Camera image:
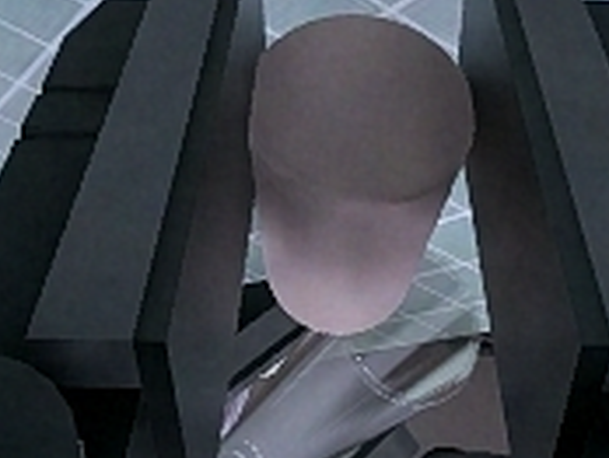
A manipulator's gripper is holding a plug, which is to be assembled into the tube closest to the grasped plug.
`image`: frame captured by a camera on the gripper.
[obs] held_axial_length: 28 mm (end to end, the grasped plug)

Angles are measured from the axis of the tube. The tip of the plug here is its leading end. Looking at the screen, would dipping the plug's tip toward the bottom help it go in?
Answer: No

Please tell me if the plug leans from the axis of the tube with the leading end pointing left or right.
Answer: right

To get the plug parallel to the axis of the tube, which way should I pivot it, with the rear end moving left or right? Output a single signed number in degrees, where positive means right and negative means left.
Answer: 8

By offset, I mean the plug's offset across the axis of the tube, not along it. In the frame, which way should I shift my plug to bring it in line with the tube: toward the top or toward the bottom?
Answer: top
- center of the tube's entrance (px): (411, 319)
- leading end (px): (338, 260)
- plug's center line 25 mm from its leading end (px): (358, 115)
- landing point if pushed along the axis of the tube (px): (296, 319)
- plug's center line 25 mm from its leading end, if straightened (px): (403, 169)
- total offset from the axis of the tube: 15.4 mm
